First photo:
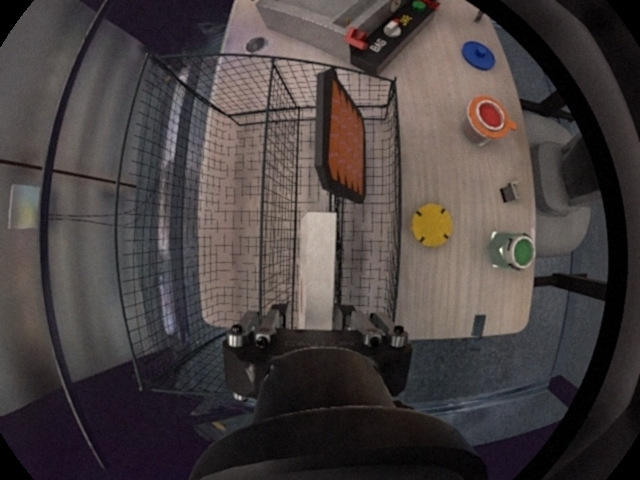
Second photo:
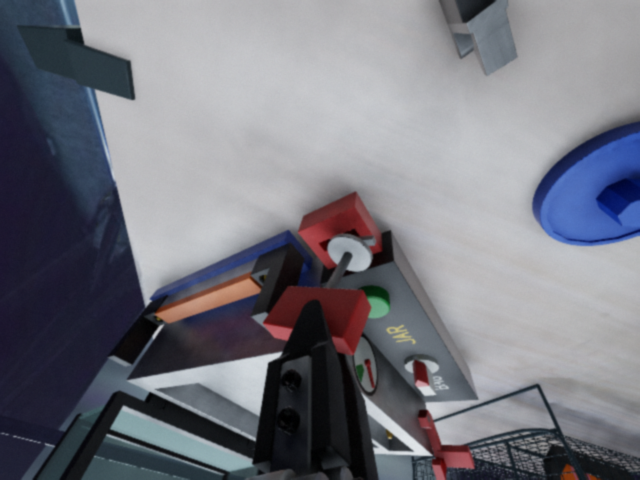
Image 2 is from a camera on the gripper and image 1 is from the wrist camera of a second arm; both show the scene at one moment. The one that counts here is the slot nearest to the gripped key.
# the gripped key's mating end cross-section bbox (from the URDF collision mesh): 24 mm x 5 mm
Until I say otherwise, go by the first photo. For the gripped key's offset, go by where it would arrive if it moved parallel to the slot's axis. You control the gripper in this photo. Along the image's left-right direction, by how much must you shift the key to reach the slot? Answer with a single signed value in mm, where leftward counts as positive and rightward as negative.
+15 mm
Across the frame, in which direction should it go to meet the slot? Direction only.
left
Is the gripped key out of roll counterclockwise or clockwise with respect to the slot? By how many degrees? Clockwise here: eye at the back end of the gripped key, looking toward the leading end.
6.7° clockwise
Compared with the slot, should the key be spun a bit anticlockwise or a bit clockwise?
anticlockwise
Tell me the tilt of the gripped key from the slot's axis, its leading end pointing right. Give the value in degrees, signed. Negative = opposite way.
13.0
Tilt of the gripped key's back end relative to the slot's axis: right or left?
left
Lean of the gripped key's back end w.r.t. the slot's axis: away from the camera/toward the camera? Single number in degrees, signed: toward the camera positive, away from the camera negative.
-11.7
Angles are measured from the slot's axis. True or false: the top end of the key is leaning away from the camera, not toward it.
True
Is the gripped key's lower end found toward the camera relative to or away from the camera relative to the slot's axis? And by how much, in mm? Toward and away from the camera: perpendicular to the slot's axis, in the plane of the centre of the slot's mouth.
2 mm toward
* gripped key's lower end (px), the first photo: (434, 3)
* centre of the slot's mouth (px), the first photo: (427, 3)
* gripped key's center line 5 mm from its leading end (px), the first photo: (434, 1)
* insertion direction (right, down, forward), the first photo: [0.15, -0.02, 0.99]
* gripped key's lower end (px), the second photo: (357, 238)
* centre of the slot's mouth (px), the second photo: (339, 240)
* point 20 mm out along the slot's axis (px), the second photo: (336, 262)
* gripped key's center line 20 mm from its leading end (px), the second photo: (345, 261)
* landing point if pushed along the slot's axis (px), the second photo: (357, 229)
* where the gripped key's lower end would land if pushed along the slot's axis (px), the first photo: (434, 5)
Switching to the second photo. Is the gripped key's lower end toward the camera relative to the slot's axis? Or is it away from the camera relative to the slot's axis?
toward
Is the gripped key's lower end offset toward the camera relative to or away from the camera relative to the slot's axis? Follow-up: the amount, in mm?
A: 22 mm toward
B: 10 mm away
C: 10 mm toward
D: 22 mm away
C
